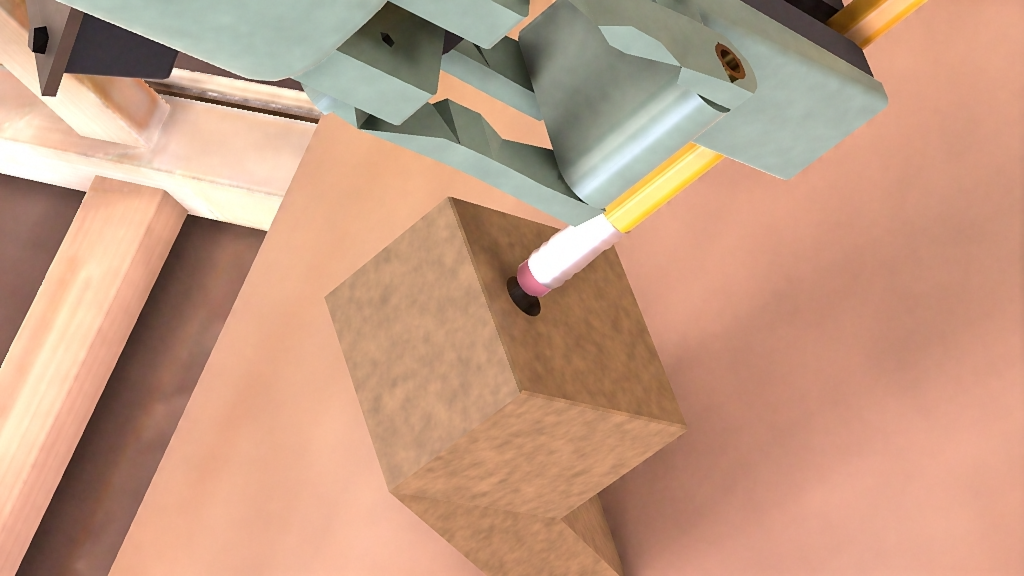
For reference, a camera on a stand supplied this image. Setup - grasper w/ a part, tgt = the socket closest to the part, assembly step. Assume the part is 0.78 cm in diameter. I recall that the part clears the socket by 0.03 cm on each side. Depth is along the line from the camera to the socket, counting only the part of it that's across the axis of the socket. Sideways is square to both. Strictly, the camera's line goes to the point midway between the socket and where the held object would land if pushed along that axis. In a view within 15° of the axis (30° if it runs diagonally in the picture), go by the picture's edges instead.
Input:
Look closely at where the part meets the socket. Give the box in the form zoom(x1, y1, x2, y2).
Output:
zoom(450, 180, 660, 390)
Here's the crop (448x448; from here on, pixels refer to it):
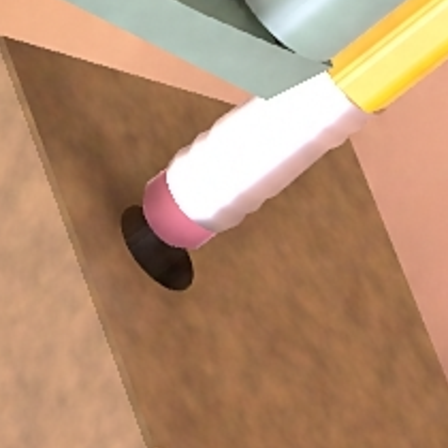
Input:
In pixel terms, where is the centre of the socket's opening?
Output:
[157, 248]
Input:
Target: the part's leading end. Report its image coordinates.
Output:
[164, 222]
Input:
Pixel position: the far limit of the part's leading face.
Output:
[179, 210]
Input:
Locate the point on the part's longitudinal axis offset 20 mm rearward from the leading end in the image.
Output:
[335, 87]
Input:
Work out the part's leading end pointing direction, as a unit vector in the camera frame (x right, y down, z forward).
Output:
[-0.69, 0.54, 0.48]
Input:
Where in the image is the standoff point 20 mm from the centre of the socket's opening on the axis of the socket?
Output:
[328, 116]
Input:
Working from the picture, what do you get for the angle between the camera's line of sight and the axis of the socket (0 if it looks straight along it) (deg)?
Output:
61
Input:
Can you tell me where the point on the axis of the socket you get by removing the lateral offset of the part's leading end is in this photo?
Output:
[178, 231]
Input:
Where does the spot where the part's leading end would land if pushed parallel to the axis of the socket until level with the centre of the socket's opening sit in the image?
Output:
[142, 238]
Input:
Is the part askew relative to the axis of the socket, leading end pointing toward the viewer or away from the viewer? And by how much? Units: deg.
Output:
0°
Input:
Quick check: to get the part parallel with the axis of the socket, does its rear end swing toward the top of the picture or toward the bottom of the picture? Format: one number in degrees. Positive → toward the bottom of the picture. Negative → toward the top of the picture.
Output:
0
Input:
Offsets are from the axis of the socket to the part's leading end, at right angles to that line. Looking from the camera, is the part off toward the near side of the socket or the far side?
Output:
Near side
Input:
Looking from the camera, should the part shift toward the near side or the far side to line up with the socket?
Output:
Far side
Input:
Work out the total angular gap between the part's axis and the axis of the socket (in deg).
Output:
0
